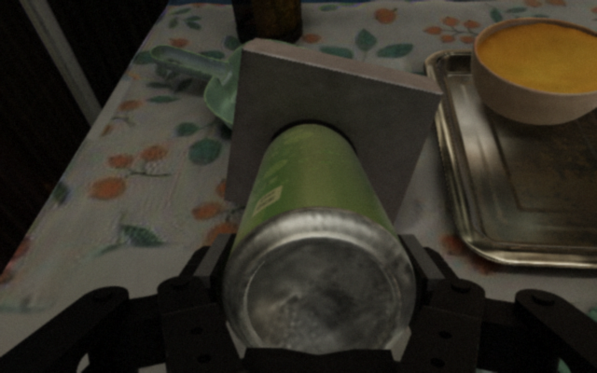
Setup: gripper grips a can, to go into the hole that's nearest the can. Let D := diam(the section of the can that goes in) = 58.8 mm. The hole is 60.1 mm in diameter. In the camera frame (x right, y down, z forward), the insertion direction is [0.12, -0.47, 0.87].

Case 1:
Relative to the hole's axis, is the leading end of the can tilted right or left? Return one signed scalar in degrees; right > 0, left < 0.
-4
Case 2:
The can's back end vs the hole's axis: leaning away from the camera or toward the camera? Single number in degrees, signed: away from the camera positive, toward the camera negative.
-11
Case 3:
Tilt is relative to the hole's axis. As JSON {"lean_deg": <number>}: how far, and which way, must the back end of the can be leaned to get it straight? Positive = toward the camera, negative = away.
{"lean_deg": -11}
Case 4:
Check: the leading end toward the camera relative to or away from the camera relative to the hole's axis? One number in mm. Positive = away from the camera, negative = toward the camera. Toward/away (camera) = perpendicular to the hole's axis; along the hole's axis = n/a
-0.1
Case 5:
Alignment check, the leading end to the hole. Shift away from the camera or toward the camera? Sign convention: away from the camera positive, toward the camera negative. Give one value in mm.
0.1
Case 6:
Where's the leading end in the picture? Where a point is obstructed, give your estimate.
(309, 168)
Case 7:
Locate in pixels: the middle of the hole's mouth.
(310, 164)
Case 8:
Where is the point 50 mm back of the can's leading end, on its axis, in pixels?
(310, 195)
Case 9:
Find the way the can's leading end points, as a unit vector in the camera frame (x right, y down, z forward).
[0.02, -0.32, 0.95]
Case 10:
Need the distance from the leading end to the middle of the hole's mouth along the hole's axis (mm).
5.7 mm
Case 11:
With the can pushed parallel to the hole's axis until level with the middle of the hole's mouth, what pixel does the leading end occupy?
(310, 164)
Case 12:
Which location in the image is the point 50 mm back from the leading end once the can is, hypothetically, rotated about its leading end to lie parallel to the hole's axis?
(299, 210)
